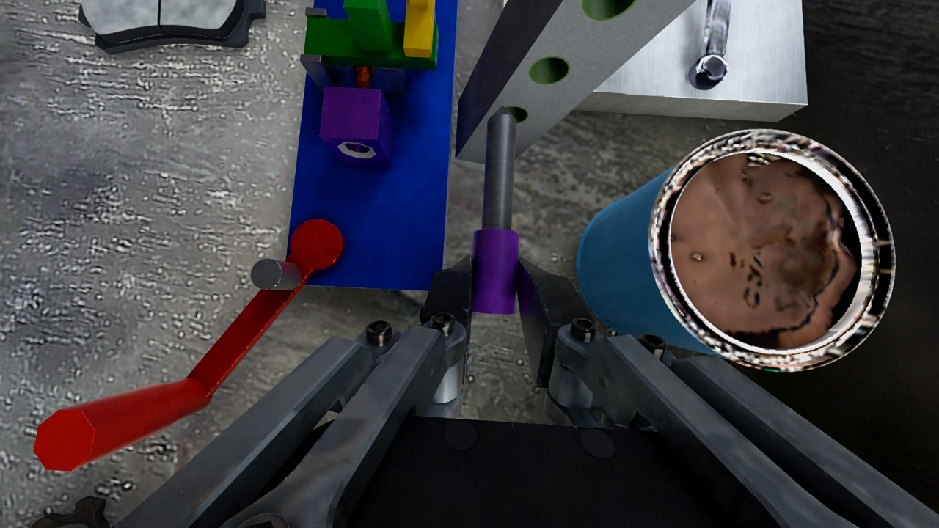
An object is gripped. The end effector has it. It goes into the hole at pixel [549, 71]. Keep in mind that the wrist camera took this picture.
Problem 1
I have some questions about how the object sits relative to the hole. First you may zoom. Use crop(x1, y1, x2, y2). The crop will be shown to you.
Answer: crop(450, 0, 680, 230)
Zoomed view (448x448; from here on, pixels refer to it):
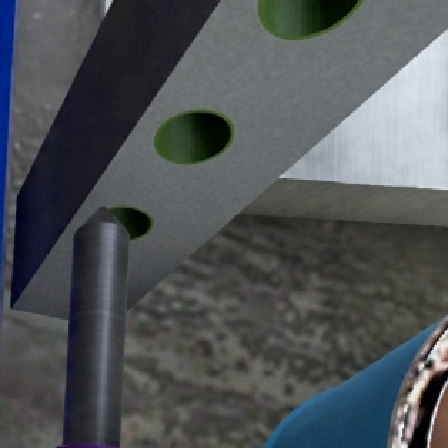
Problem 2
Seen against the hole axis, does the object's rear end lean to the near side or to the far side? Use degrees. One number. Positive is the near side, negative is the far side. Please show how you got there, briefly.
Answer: Leading end at (102, 209)
30 mm back along its center line: (96, 344)
If it were straight, that would be at (97, 343)
The difference has a component of 0.9 px to the far side
At about 1.83 px/mm, that's 0.9 / 1.83 = 0.5 mm
Its rear end leans asin(0.5 / 30) = 1° that way, so its leading end points to the near side
So: -1
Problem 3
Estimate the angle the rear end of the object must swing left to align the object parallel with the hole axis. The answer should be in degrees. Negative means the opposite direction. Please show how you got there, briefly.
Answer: Leading end at (102, 209)
30 mm back along its center line: (96, 344)
If it were straight, that would be at (97, 343)
The difference has a component of 1.3 px left
At about 4.77 px/mm, that's 1.3 / 4.77 = 0.3 mm
Its rear end leans asin(0.3 / 30) = 1° that way, so its leading end points right
So: -1
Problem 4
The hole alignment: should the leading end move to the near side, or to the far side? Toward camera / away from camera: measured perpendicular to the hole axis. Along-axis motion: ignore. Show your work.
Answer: Leading end at (102, 209), hole at (193, 138)
Gap along the axis ≈ 11.3 mm
Pushed straight in, it lands at (105, 160)
Its miss has a component of 16.6 px to the far side
Scale that way ≈ 3.26 px/mm
Offset = 16.6 / 3.26 = 5.1 mm
So: Near side
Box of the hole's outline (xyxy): [157, 112, 230, 162]
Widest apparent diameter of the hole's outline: 74 px
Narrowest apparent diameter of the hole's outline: 49 px
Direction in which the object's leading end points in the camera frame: [0.06, -0.99, 0.09]
